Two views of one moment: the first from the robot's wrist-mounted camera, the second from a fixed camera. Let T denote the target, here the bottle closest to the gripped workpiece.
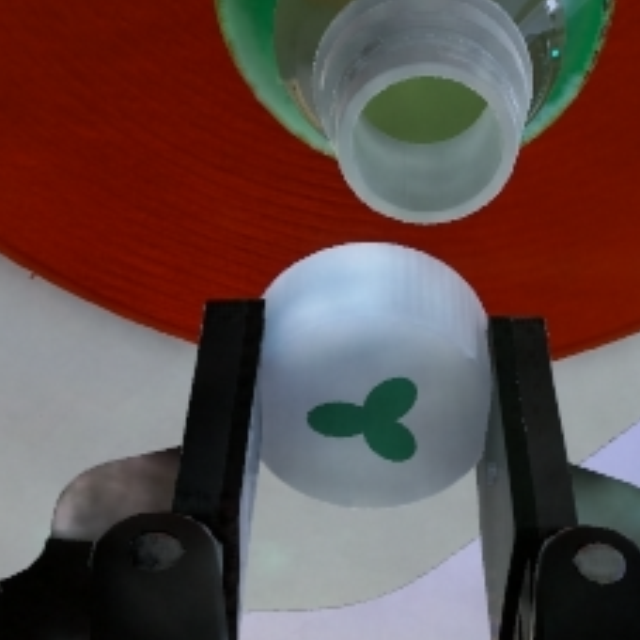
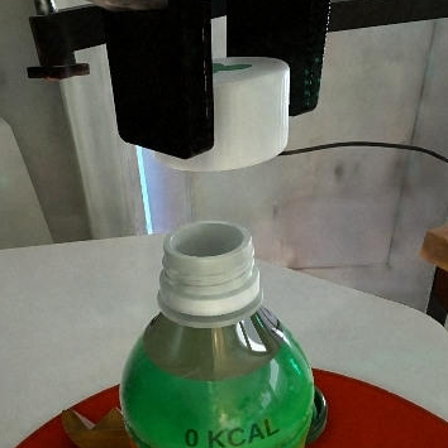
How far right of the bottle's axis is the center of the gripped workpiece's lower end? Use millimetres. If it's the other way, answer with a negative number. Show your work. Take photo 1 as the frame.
Leading end at [370, 340], bottle at [427, 146]
Gap along the axis ≈ 28.7 mm
Pushed straight on, it lands at [370, 222]
Its miss has a component of 59.7 px left
Scale that way ≈ 7.12 px/mm
Offset = 59.7 / 7.12 = 8.4 mm
Answer: -8.4

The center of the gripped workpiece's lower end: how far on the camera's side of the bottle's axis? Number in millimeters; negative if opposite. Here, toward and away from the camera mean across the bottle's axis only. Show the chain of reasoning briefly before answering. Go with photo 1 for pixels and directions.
Photo 1: leading end at [370, 340], bottle at [427, 146]
Photo 2: leading end at [218, 149], bottle at [206, 238]
Let g be the gap along the axis, d the offset away from photo 1's camera, and s the offset to the right in photo 1
s ≈ -8.4 mm
In photo 1 it looks 23.9 mm out along the axis: 0.48 g + 0.88 d + 0.04 s = 23.9
In photo 2 it looks 19.6 mm out along the axis: 0.9 g - 0.28 d + 0.34 s = 19.6
Solving: g = 28.7 mm, d = 11.9 mm
Answer: -11.9
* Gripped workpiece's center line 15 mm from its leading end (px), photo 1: [371, 414]
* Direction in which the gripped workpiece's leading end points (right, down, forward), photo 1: [-0.07, -0.61, 0.79]
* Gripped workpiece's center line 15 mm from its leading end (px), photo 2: [215, 75]
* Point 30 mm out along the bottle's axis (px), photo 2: [200, 128]
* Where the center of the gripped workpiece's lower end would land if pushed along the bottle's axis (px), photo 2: [222, 261]
